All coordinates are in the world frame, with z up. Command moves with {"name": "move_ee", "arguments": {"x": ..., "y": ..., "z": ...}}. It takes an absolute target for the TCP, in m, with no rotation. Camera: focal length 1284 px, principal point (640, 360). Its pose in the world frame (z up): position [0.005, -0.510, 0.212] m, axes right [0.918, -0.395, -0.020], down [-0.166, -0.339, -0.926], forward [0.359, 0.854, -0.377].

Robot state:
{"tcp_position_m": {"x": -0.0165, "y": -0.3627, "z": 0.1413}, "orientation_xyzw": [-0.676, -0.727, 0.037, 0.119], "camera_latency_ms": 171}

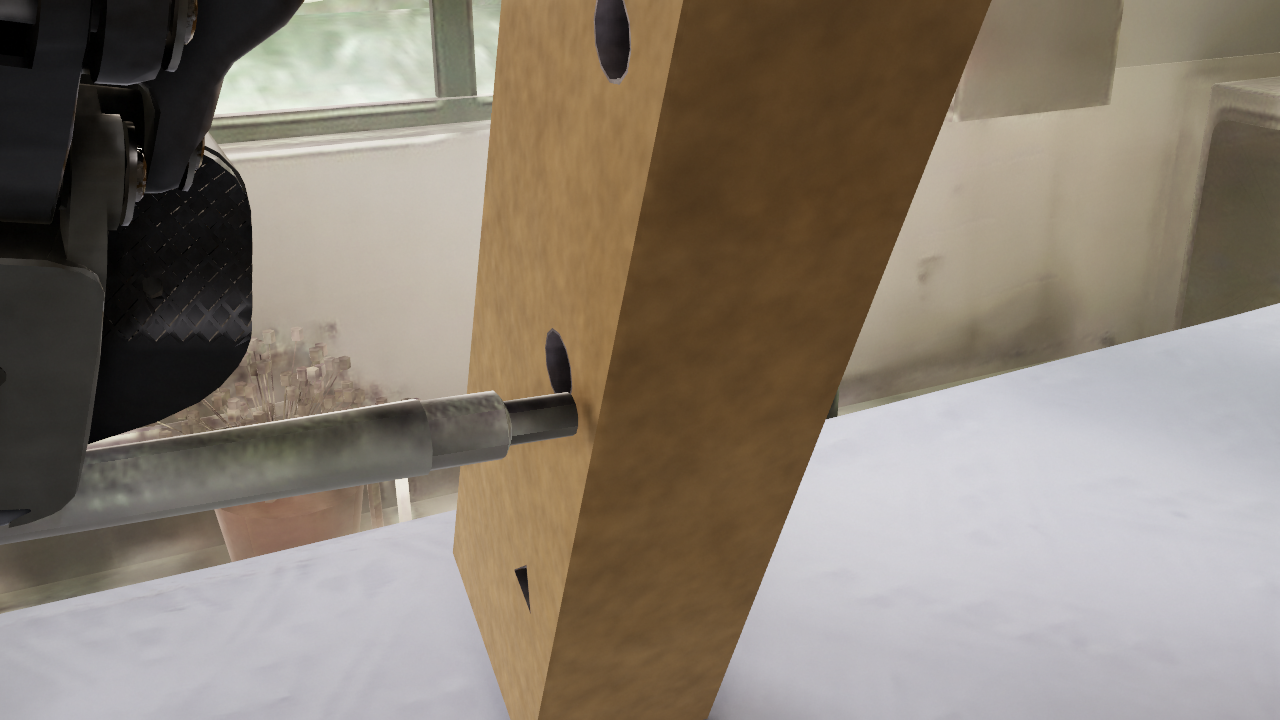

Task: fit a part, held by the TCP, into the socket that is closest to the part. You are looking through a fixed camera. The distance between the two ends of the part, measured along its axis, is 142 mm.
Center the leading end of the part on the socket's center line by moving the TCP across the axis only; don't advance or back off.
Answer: {"name": "move_ee", "arguments": {"x": -0.0165, "y": -0.3532, "z": 0.1443}}

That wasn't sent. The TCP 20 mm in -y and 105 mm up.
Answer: {"name": "move_ee", "arguments": {"x": -0.0165, "y": -0.3827, "z": 0.2463}}
